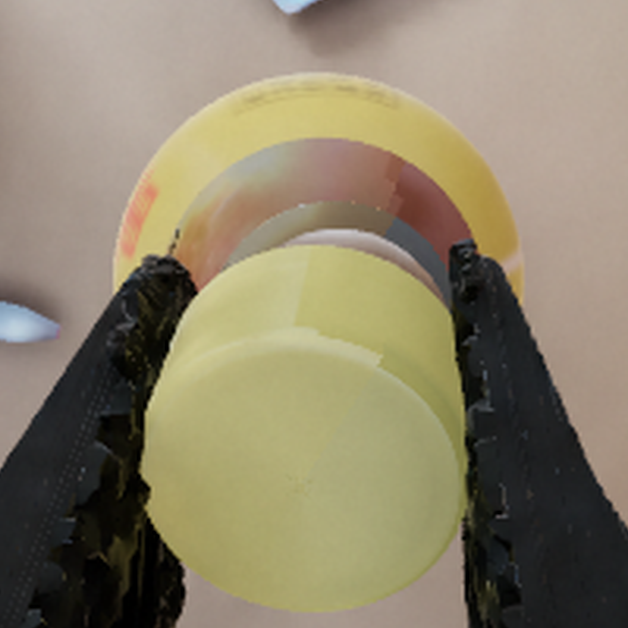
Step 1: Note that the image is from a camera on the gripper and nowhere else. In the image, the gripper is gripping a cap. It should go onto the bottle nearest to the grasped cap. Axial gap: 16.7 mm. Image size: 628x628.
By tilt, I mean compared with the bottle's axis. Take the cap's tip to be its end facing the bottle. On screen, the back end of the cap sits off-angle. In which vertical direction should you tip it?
Up
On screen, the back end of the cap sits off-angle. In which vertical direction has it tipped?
Down
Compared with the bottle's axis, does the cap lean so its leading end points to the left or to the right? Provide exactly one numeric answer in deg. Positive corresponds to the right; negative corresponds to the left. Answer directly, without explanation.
8
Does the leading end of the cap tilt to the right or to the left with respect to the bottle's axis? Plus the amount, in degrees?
Right, 8°
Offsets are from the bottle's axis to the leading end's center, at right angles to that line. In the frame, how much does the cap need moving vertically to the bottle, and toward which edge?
1 mm, toward the bottom edge
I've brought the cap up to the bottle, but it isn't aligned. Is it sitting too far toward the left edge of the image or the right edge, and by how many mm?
The left edge, 3 mm
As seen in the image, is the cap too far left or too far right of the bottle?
Too far left
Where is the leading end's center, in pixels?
(320, 380)
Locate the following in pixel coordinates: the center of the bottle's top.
(342, 354)
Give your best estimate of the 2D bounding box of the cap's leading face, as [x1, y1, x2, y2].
[170, 242, 473, 505]
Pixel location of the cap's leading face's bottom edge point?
(326, 505)
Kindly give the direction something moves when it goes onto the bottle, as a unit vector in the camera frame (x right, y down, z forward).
[-0.09, -0.03, 1.00]
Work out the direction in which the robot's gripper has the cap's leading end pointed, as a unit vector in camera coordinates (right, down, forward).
[0.06, -0.35, 0.93]
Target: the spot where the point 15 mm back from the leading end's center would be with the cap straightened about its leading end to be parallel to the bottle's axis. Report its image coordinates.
(328, 420)
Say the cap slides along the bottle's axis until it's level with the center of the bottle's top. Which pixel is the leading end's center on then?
(314, 346)
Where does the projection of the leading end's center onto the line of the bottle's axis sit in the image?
(352, 389)
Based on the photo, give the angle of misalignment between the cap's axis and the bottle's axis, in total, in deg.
21°
